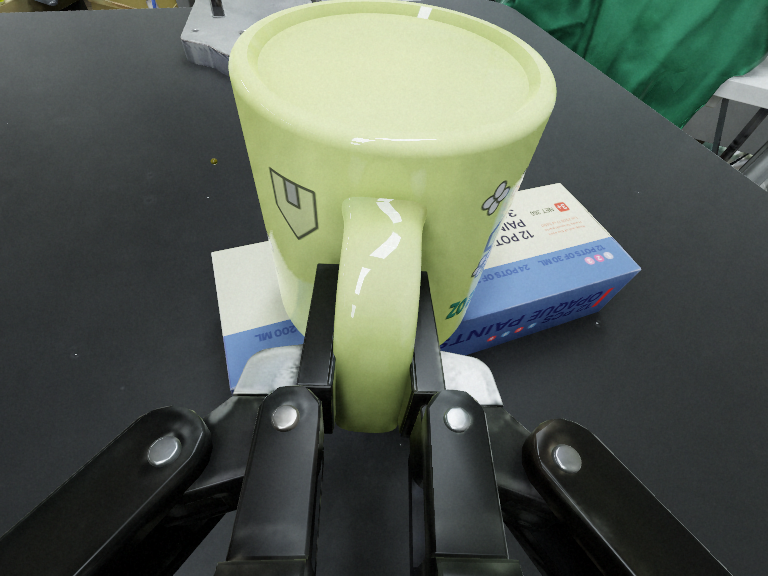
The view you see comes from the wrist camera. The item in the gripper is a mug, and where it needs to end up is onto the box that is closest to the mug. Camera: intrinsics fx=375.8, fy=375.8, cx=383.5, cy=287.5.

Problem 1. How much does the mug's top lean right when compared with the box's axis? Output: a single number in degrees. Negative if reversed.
0
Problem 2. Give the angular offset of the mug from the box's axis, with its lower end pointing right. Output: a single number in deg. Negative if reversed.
0
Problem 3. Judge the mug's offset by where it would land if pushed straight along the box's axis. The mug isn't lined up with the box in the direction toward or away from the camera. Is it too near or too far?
Too near
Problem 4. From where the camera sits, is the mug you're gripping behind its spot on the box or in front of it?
In front
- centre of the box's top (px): [436, 260]
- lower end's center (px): [375, 279]
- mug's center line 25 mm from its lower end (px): [379, 242]
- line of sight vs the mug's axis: 38 degrees
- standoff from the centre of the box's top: 1.3 mm
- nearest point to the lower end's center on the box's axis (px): [437, 258]
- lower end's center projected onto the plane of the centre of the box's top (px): [375, 281]
